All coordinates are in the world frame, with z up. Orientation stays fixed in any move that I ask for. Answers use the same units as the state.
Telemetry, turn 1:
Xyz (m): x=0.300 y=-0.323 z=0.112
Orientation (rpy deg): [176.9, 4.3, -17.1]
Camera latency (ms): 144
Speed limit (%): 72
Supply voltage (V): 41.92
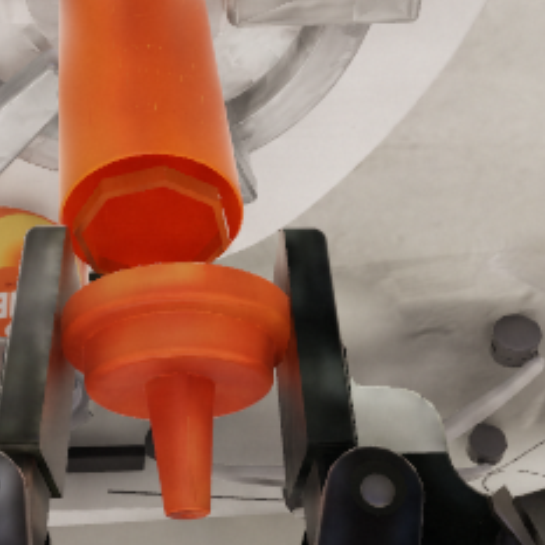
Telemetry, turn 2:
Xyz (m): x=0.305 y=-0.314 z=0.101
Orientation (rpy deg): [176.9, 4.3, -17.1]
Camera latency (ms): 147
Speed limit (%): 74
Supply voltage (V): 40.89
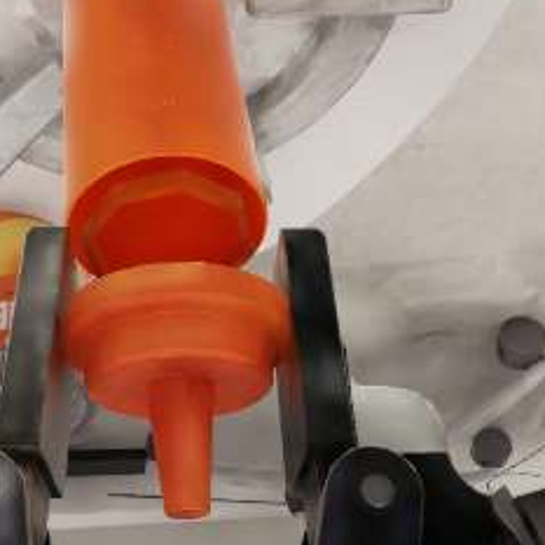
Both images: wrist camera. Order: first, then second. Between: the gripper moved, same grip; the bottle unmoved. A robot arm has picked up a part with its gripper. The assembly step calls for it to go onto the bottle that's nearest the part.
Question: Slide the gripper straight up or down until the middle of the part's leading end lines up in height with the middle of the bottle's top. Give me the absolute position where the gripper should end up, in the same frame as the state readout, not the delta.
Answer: x=0.305 y=-0.314 z=0.084
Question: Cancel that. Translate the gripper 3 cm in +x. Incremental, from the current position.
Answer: x=0.030 y=0.000 z=0.000
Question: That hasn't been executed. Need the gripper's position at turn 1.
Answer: x=0.300 y=-0.323 z=0.112
